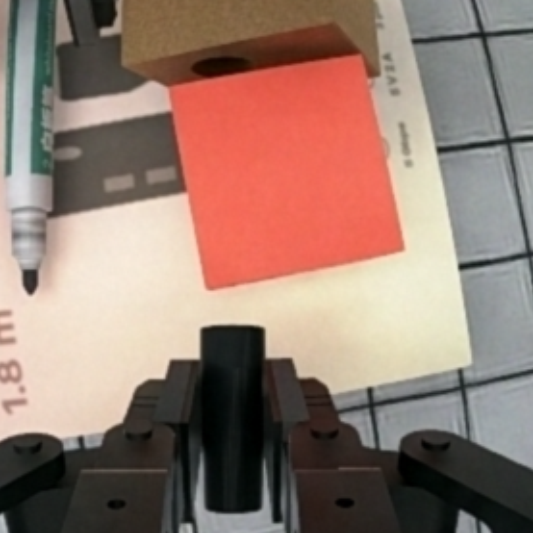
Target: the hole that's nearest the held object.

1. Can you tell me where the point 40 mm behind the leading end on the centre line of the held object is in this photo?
[233, 495]

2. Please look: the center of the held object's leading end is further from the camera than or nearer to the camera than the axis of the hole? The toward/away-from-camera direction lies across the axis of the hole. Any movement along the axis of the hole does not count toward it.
Nearer

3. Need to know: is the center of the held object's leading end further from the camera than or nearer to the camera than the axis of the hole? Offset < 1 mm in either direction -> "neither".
Nearer

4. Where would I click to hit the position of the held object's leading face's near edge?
[232, 324]

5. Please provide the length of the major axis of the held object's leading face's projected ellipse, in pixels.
66 px

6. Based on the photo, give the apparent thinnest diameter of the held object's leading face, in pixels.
8 px

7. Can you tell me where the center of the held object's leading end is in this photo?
[232, 328]

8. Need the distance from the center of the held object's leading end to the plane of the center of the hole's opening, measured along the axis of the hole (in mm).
67.9 mm

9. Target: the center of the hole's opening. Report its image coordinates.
[223, 67]

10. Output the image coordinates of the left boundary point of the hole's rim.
[190, 69]

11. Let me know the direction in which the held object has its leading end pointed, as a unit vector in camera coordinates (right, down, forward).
[-0.01, -0.98, 0.21]

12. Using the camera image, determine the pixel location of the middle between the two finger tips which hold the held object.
[232, 409]

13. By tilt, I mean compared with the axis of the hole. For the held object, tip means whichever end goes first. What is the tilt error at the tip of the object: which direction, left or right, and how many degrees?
Right, 2°

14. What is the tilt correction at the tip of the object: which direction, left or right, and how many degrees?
Left, 2°

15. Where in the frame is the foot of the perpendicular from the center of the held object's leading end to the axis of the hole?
[232, 326]

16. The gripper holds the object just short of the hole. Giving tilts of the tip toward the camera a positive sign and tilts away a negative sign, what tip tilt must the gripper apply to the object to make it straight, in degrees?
+10°
